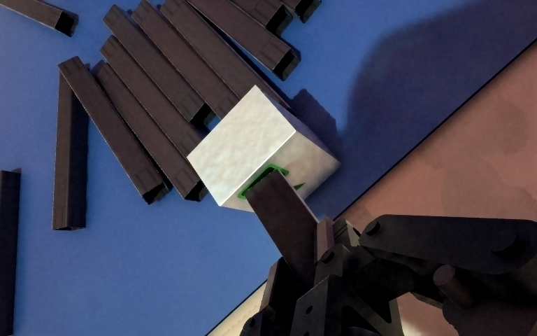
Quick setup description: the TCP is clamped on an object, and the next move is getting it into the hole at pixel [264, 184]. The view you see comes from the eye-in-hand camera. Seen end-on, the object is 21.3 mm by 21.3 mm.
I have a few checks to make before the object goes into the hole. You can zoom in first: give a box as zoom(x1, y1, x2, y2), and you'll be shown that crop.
zoom(180, 110, 370, 300)
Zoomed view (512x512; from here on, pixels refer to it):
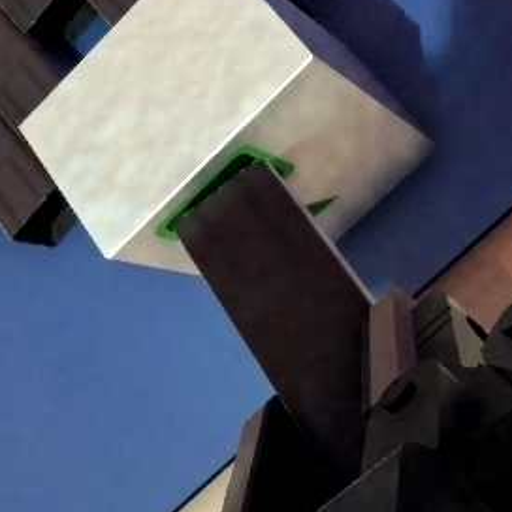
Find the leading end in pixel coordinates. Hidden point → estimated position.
x=236, y=210
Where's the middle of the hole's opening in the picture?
x=227, y=199
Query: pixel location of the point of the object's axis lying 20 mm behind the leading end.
x=291, y=291
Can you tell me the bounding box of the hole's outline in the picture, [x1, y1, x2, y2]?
[161, 151, 288, 242]
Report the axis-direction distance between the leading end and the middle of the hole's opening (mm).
8.8
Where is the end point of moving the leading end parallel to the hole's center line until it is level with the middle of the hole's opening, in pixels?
x=210, y=177
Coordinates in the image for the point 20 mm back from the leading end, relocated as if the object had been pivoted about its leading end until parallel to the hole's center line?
x=297, y=291
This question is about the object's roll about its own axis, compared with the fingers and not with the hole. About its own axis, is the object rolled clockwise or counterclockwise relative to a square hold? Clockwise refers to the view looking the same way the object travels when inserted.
clockwise
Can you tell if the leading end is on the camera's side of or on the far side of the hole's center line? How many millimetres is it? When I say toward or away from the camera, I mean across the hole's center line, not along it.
12.6 mm to the camera's side
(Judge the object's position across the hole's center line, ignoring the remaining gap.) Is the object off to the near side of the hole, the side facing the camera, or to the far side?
near
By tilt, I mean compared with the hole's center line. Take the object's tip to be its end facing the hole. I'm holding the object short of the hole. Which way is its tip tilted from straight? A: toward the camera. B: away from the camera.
B
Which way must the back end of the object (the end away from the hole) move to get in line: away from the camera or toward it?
Away from the camera
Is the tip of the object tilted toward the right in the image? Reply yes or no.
yes
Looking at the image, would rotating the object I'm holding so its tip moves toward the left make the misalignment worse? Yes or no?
No
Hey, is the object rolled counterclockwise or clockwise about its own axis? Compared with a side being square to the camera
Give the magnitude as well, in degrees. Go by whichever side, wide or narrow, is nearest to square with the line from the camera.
6 deg counterclockwise
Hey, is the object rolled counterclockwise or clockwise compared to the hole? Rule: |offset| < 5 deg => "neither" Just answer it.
clockwise
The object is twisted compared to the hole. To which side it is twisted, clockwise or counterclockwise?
Clockwise
